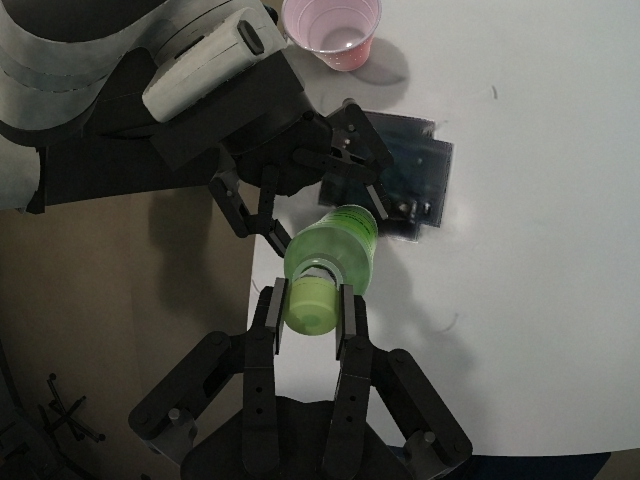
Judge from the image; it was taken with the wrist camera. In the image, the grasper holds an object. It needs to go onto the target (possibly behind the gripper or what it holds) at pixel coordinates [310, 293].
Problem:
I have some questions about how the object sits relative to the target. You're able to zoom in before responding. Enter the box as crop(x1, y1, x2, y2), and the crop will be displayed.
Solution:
crop(270, 250, 370, 350)
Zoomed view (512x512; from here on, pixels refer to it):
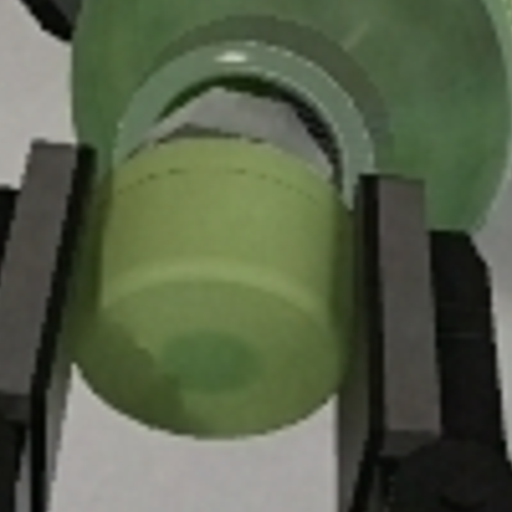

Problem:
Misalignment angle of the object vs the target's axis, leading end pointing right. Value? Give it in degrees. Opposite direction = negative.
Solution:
-8

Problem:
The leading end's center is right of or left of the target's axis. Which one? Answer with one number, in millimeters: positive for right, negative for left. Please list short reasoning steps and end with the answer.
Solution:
Leading end at (218, 234), target at (209, 222)
Gap along the axis ≈ 8.3 mm
Pushed straight on, it lands at (234, 208)
Its miss has a component of 25.6 px right
Scale that way ≈ 8.66 px/mm
Offset = 25.6 / 8.66 = 3.0 mm
Answer: +3.0

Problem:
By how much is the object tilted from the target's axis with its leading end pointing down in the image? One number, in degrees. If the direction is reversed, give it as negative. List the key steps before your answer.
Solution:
Leading end at (218, 234)
10 mm back along its center line: (213, 303)
If it were straight, that would be at (197, 268)
The difference has a component of 38.2 px down in the image
At about 8.85 px/mm, that's 38.2 / 8.85 = 4.3 mm
Its rear end leans asin(4.3 / 10) = 25° that way, so its leading end points up in the image
Answer: -25

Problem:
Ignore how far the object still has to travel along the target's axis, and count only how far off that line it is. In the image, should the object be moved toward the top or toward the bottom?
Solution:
Bottom

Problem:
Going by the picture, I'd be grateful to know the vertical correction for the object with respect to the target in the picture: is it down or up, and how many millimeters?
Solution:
Down, 1.9 mm
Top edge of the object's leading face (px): (213, 137)
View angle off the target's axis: 24°
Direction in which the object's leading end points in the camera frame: [0.04, -0.60, 0.80]
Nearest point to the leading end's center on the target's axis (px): (192, 248)
